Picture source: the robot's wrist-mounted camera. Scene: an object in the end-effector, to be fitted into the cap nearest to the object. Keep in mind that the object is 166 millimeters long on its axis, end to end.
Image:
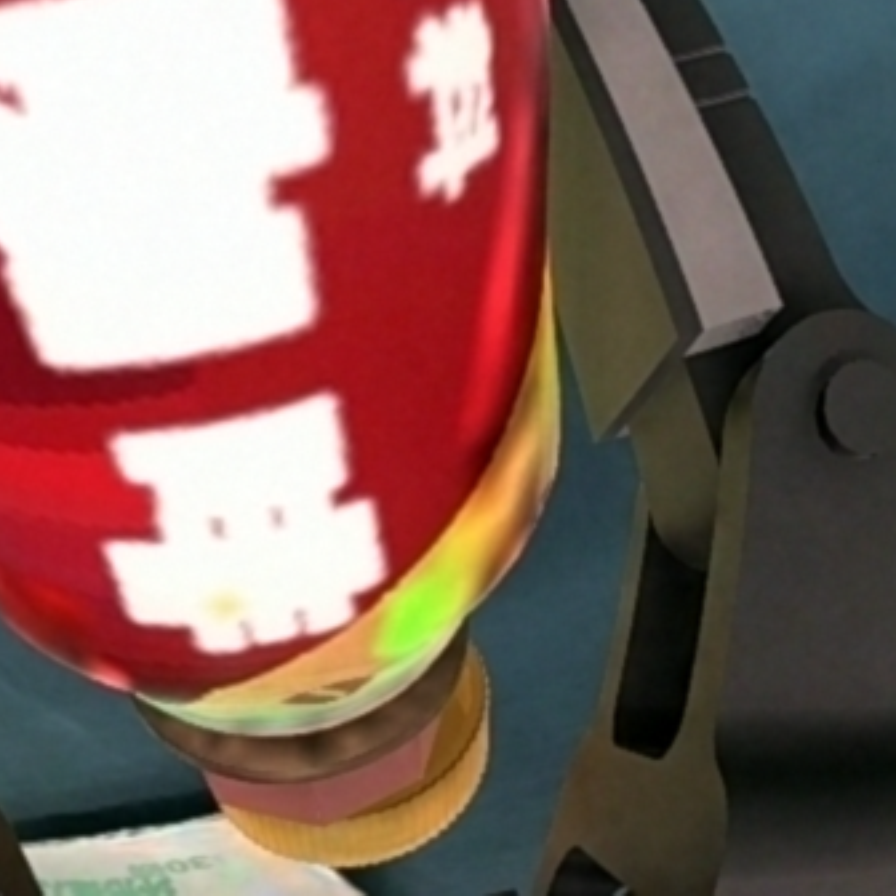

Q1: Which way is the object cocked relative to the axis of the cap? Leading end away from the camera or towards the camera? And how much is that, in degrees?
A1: 0°
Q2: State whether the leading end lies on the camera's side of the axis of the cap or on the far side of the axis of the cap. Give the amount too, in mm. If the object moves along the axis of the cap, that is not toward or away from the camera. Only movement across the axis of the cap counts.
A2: 3.5 mm to the camera's side
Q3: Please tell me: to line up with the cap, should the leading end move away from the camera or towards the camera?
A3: Away
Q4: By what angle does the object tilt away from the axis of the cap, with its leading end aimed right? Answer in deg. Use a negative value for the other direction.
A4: 0
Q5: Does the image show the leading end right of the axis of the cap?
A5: No
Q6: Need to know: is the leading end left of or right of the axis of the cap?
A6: Left
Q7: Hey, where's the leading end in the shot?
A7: (314, 718)
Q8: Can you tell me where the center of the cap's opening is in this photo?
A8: (335, 696)
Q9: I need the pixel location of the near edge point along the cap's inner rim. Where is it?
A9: (363, 803)
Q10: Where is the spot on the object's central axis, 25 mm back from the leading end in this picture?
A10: (284, 594)
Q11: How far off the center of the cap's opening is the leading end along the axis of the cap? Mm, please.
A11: 1.3 mm
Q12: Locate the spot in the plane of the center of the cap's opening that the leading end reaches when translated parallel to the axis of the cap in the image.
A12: (316, 723)
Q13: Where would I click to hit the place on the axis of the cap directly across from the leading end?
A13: (334, 690)
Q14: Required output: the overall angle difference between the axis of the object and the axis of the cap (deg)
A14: 1
